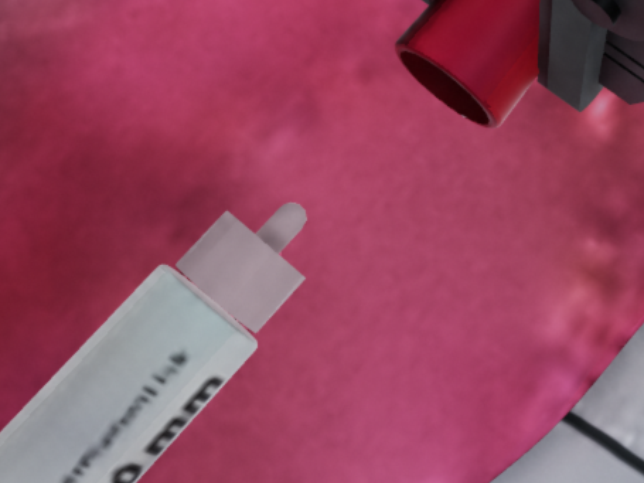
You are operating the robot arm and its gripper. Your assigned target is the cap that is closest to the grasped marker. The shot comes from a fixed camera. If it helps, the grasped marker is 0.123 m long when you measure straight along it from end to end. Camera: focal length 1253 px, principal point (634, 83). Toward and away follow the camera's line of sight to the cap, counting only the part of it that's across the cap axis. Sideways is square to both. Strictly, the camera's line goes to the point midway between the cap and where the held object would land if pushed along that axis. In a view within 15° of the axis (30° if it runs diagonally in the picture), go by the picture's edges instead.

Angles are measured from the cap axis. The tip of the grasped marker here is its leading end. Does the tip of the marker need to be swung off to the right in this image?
No.
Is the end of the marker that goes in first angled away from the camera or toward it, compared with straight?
toward
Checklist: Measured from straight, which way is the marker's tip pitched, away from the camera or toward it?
The tip is pitched 1.8° toward the camera.
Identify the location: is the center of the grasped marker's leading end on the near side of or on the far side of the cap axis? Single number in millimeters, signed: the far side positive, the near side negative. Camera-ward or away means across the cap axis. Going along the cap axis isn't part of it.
5.5
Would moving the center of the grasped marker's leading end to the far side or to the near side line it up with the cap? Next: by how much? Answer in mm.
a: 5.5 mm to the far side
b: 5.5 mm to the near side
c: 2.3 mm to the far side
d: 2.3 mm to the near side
b
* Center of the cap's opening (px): (444, 88)
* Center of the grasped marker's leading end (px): (301, 206)
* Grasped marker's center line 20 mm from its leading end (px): (182, 334)
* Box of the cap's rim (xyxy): [400, 51, 489, 124]
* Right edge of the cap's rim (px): (488, 123)
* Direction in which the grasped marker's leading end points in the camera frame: [0.62, -0.73, 0.28]
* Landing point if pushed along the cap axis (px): (412, 74)
